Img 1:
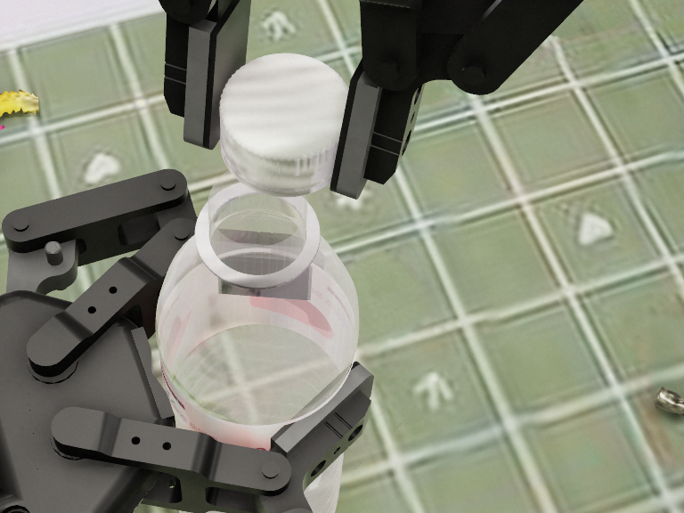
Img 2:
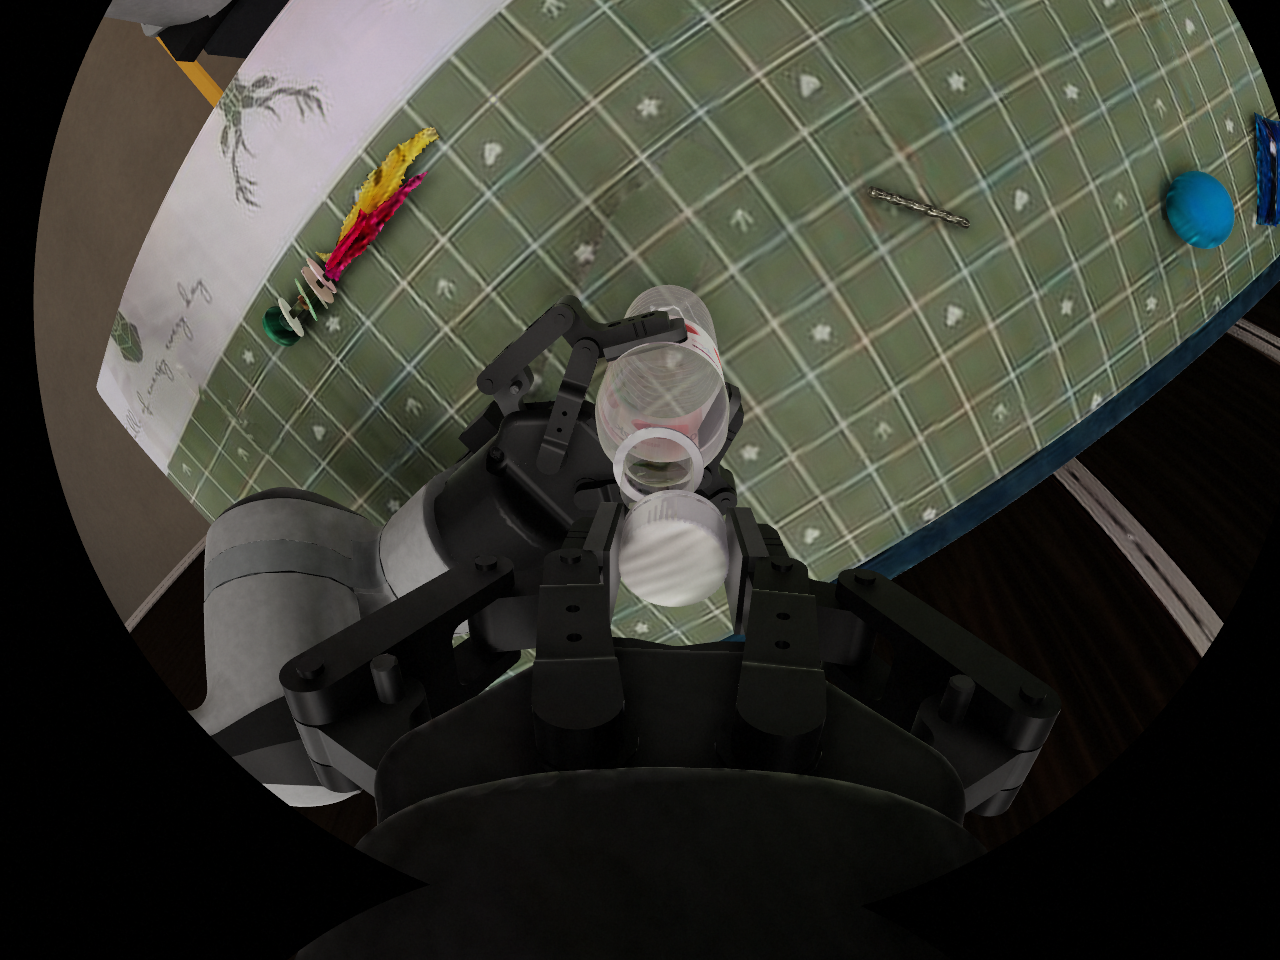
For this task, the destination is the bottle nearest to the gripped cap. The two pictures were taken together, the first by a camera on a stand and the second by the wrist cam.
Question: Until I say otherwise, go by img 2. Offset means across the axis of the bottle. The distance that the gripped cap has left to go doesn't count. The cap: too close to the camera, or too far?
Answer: Too close
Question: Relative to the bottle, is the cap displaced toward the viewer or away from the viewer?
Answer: Toward the viewer
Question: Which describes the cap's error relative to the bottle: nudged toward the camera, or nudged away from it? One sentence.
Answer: It's nudged toward the camera.
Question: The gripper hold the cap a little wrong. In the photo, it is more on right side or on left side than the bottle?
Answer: Right side
